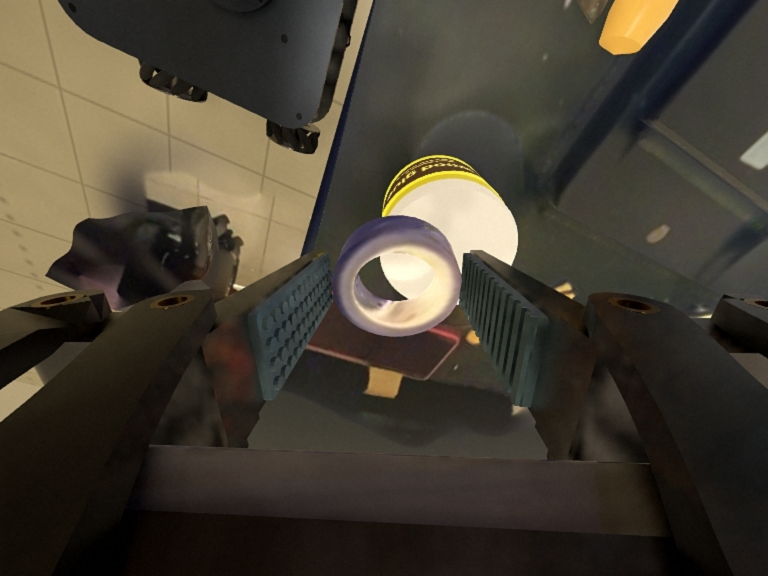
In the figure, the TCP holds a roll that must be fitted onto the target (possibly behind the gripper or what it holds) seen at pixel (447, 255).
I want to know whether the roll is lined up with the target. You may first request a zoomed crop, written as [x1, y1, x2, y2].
[220, 0, 660, 440]
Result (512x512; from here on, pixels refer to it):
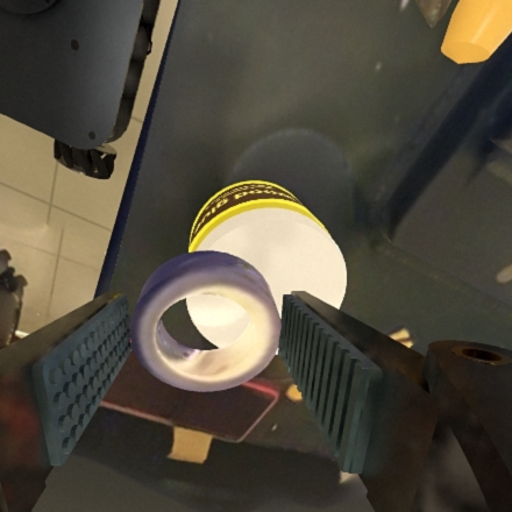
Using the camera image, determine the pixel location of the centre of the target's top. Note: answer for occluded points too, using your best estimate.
(264, 297)
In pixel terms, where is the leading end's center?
(205, 314)
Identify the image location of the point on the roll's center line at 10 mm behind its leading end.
(205, 328)
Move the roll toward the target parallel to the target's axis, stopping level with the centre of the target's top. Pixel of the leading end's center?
(205, 286)
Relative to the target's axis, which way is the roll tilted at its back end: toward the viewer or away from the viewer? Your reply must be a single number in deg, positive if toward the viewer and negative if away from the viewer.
0
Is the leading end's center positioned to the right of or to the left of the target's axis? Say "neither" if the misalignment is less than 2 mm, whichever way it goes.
left
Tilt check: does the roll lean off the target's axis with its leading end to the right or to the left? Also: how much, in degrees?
1° left
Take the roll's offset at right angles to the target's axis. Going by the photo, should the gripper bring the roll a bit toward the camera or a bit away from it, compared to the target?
A bit away from the camera, 11 mm.
